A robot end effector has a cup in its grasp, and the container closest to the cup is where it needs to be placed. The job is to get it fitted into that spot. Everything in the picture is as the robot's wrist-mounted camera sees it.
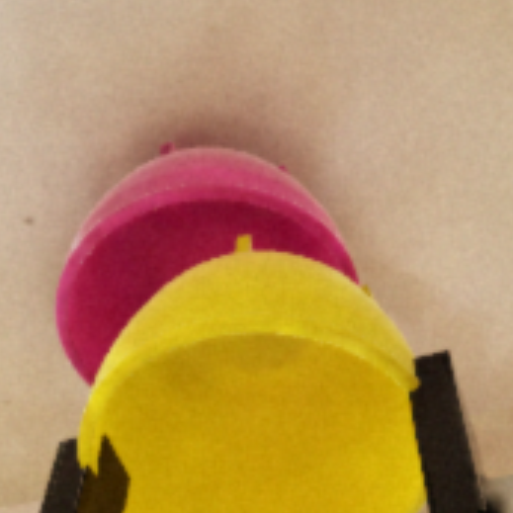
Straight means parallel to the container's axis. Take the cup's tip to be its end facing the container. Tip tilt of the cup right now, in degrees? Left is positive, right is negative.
-5°
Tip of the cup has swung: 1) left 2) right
2
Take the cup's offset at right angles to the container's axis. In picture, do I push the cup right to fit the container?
No
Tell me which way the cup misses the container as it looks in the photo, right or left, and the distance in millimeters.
Right, 9.9 millimeters
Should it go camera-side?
Yes.
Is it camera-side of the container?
No.
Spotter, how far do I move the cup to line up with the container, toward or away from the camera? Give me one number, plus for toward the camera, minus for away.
+1.3 mm
